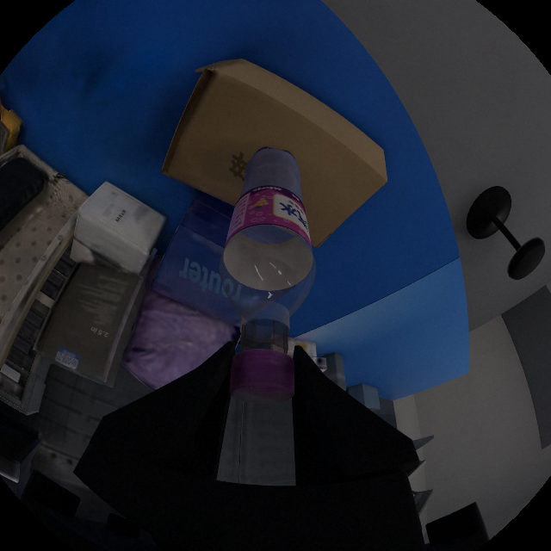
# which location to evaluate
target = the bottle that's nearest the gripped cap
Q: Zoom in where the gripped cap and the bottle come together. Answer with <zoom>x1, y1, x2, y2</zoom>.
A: <zoom>220, 330, 320, 430</zoom>
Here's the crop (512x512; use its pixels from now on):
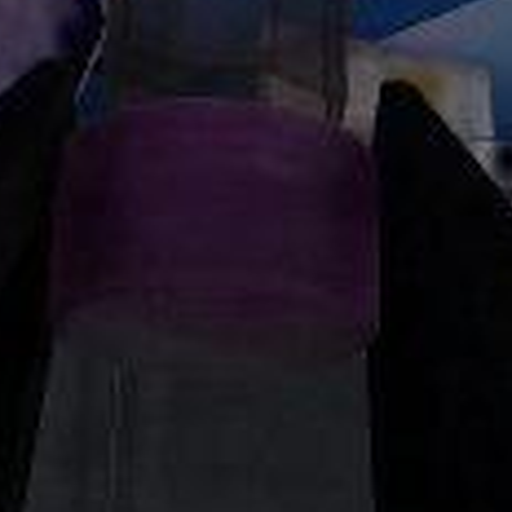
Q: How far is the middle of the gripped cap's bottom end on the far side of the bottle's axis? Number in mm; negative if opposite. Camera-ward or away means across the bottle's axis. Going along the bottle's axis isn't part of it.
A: -0.3
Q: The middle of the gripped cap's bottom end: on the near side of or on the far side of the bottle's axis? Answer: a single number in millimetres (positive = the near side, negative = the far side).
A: 0.3
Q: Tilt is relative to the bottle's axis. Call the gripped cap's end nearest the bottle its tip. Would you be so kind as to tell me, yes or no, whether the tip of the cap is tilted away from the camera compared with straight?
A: Yes
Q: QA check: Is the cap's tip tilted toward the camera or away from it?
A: The tip is tilted 5° away from the camera.
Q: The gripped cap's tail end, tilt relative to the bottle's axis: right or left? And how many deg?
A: 0°
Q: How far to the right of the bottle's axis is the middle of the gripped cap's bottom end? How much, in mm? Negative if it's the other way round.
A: -0.3
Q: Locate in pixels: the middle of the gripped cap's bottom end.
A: [218, 172]
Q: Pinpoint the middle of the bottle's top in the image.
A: [223, 116]
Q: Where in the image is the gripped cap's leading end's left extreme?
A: [59, 162]
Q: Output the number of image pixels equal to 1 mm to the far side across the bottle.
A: 4.0
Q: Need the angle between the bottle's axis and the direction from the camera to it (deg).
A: 67°
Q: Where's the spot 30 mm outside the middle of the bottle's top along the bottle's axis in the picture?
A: [214, 421]
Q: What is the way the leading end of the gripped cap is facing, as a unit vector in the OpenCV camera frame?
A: [0.01, -0.68, 0.73]
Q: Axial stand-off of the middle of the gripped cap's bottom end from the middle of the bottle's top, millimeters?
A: 6.0 mm
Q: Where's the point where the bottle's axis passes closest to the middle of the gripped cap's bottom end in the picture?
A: [222, 173]
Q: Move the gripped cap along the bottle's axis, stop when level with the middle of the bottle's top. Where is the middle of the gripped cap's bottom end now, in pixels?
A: [220, 115]
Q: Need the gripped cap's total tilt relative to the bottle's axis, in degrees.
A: 5°
